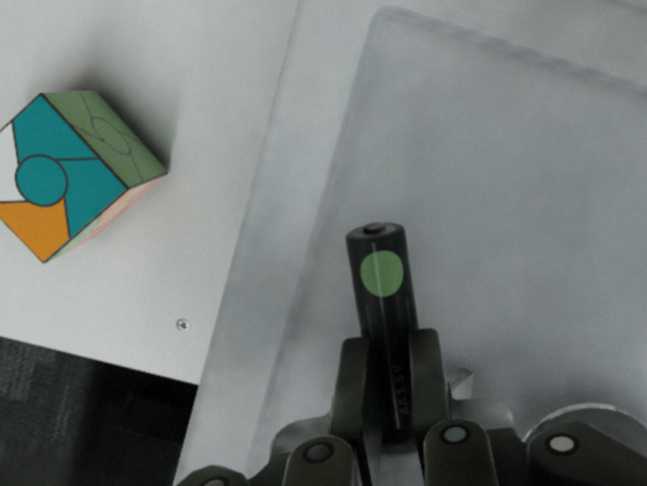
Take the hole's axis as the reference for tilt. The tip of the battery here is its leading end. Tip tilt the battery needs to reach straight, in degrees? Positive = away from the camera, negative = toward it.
-4.1°
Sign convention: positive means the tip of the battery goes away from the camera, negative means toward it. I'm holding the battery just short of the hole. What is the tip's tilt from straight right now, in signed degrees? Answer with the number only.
4.1
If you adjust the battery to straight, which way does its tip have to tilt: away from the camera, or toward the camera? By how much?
Toward the camera, 4.1 degrees
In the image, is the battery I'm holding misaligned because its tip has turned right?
Yes
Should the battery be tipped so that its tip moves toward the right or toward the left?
Its tip should move toward the left.
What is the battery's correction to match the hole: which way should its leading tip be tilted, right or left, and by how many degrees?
Left, 12.6 degrees
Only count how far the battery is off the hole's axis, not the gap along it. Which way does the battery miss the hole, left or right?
right
